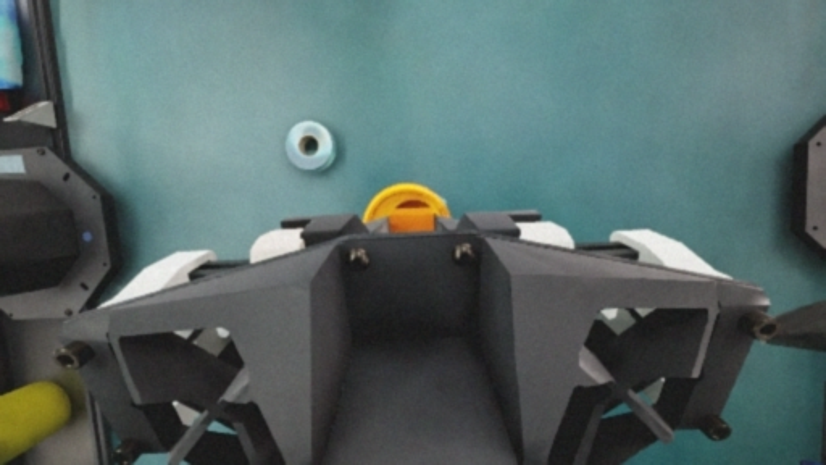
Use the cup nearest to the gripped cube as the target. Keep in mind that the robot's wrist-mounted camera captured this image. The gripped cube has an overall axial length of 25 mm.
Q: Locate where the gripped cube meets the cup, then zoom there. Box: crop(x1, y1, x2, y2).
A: crop(350, 150, 520, 320)
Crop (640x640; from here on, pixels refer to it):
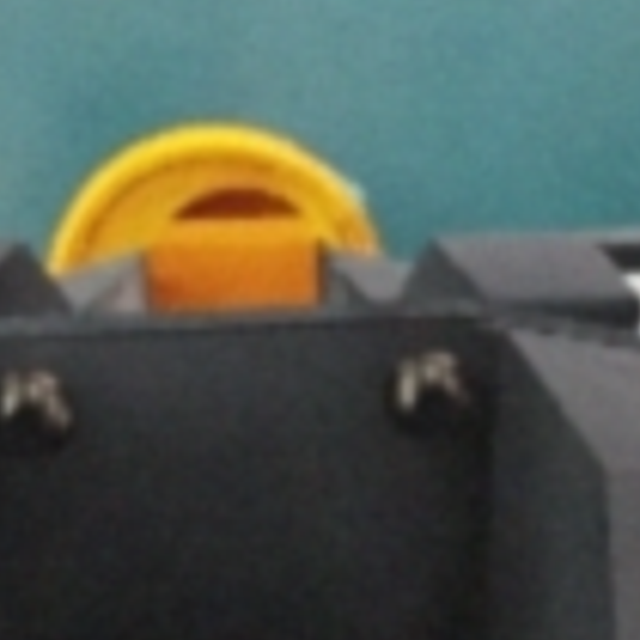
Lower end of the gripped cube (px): [237, 291]
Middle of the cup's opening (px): [213, 302]
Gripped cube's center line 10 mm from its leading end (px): [236, 303]
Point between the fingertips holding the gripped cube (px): [236, 297]
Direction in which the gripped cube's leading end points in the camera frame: [0.02, -0.21, 0.98]
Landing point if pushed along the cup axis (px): [239, 290]
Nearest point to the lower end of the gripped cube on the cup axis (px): [210, 303]
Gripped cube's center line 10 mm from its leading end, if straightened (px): [233, 294]

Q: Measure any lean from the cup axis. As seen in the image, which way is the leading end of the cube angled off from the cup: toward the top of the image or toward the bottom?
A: top

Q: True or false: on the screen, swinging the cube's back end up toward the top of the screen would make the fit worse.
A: False

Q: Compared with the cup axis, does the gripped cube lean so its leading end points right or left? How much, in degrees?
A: Left, 3 deg

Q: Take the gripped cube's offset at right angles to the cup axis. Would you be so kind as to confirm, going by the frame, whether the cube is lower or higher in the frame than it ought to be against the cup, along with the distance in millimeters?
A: Higher, 2.1 mm

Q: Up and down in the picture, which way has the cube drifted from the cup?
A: Up
